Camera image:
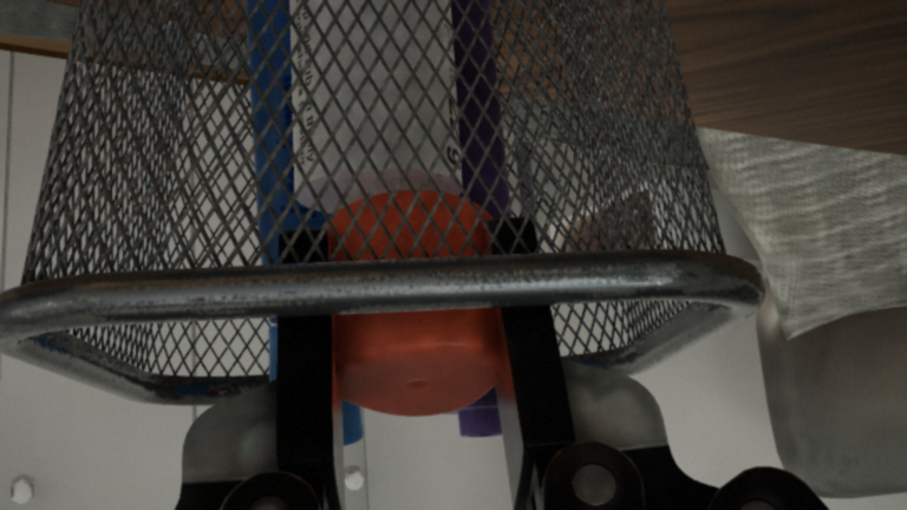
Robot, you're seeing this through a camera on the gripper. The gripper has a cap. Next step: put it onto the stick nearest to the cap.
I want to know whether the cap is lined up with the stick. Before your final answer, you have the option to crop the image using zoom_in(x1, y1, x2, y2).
zoom_in(240, 70, 630, 460)
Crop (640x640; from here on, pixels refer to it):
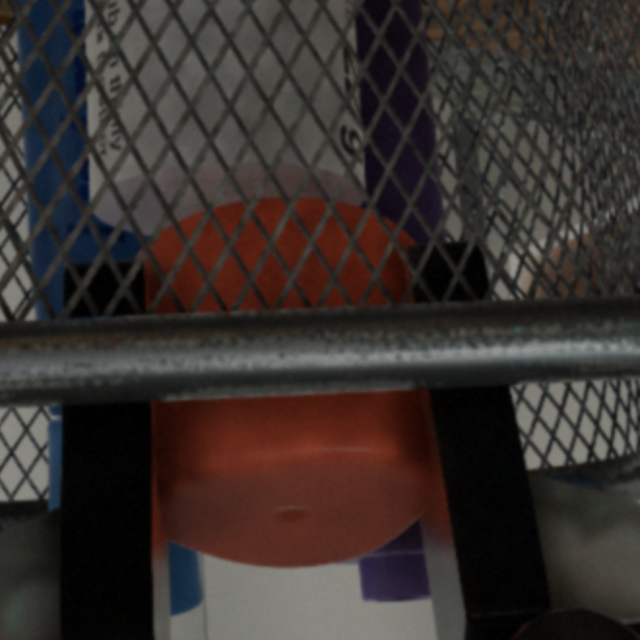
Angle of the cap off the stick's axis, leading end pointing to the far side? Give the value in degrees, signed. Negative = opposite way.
+16.8
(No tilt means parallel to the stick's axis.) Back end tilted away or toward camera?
toward
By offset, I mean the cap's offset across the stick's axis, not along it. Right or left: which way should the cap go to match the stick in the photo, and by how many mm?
Left, 4 mm
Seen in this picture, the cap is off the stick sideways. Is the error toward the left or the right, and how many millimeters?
Toward the right, 4 mm
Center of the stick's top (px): (229, 204)
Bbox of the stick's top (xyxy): [90, 162, 366, 240]
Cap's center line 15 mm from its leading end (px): (286, 418)
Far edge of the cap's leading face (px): (278, 346)
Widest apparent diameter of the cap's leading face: 295 px
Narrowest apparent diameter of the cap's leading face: 150 px
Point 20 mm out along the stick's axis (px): (238, 410)
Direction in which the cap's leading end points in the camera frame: [-0.08, -0.87, 0.49]
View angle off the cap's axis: 59.3 degrees
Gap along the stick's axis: 7 mm
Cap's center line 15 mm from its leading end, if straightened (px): (284, 432)
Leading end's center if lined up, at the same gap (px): (232, 279)
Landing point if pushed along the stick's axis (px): (272, 202)
